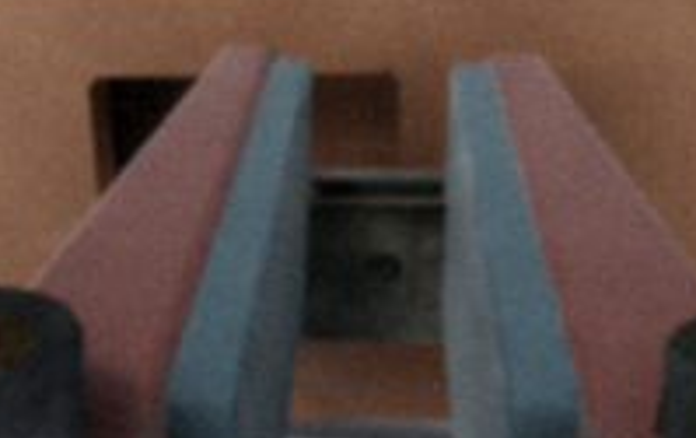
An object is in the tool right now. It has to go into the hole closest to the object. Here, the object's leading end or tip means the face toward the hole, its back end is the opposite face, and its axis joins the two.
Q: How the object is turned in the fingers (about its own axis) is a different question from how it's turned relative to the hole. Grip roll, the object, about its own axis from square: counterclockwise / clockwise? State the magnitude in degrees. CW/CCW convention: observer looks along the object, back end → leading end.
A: 1 degree counterclockwise

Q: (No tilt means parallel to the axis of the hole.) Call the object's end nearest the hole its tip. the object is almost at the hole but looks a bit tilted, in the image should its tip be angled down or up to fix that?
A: its tip should be angled down.

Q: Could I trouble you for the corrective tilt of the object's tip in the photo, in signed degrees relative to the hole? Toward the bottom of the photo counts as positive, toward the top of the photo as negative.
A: +3°

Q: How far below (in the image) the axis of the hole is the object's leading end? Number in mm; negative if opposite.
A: 5.2

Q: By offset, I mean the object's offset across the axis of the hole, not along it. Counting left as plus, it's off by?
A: -10.2 mm

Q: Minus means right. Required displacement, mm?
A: 10.2 mm
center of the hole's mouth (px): (247, 176)
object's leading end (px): (352, 235)
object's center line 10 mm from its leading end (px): (350, 264)
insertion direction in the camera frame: [0.04, -0.33, 0.94]
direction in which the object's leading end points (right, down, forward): [0.02, -0.37, 0.93]
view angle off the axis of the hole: 12 degrees
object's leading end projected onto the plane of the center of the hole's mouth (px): (353, 230)
